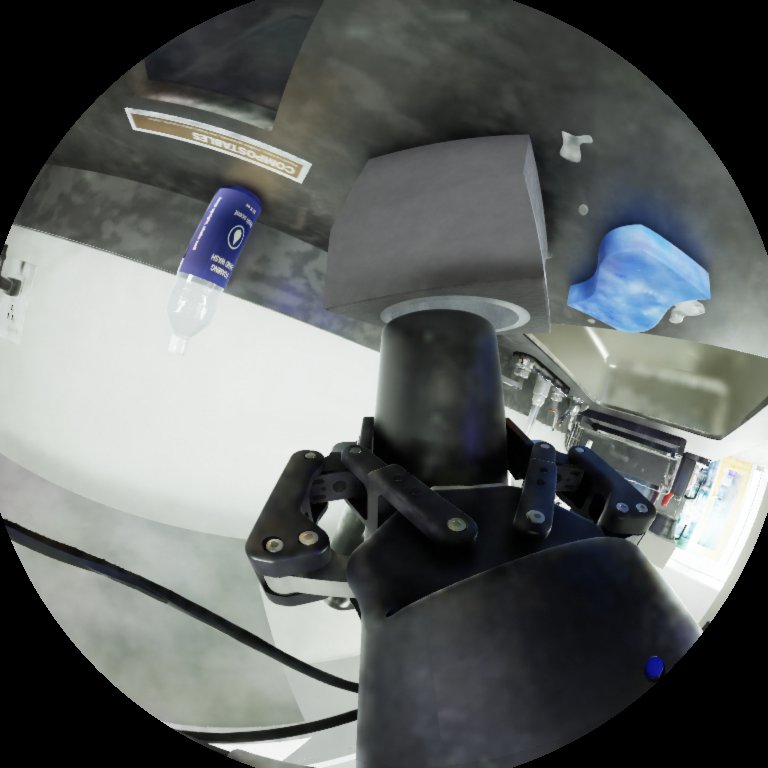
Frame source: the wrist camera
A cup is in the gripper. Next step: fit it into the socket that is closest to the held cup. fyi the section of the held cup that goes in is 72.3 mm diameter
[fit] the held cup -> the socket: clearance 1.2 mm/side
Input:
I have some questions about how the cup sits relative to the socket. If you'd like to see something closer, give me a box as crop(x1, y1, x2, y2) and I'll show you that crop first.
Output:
crop(290, 290, 570, 570)
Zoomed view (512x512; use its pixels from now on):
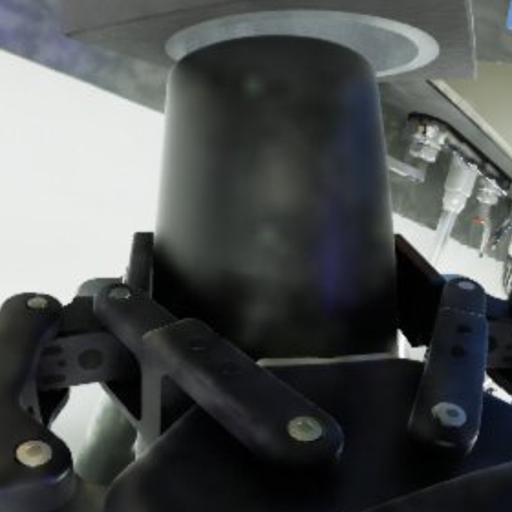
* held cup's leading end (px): (271, 74)
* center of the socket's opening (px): (302, 54)
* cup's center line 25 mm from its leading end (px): (273, 147)
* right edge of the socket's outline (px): (415, 58)
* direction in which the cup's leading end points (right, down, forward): [0.03, -0.99, 0.17]
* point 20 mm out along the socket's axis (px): (302, 116)
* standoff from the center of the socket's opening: 5 mm
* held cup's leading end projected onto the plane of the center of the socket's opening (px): (271, 59)
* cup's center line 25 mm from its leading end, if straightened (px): (270, 149)
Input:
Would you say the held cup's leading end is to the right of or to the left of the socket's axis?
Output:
left
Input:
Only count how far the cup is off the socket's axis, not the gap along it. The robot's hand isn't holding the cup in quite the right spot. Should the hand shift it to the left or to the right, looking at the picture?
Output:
It should shift it to the right.
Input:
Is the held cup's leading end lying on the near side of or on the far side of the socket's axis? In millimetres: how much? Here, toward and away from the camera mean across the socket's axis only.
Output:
Can't tell exactly from this view: probably between 2 mm to the far side and 12 mm to the far side. A closer look or another angle would help.
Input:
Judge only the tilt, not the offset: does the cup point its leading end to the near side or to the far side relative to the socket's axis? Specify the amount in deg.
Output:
far side, 9°
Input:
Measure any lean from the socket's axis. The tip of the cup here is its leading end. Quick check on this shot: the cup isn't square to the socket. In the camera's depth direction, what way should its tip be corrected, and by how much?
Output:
Toward the camera, 9°
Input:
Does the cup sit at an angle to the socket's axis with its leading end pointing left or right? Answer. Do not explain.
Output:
left
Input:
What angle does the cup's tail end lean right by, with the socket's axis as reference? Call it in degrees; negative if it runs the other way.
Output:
2
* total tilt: 9°
